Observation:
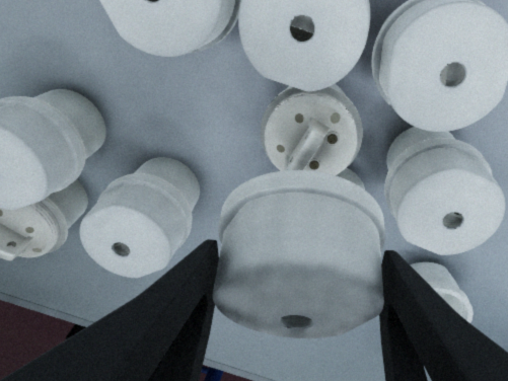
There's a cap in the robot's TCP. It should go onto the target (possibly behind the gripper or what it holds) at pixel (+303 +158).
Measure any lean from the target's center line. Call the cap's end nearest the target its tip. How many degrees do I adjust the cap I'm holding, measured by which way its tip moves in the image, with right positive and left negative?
3°
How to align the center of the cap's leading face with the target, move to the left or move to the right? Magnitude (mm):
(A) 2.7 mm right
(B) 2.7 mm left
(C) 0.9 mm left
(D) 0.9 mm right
B
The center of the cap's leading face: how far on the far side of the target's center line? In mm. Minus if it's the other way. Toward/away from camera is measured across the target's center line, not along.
1.8
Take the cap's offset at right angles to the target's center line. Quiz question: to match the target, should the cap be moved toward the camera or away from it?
Toward it
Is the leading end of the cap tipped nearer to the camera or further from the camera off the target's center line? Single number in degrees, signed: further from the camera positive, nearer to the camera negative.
-18
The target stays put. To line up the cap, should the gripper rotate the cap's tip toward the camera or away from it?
Rotate the tip 18° away from the camera.
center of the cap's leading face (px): [301, 225]
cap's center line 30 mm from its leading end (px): [296, 318]
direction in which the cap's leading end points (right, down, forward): [0.05, -0.75, 0.66]
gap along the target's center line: 45.3 mm
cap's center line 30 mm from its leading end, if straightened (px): [294, 296]
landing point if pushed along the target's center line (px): [308, 162]
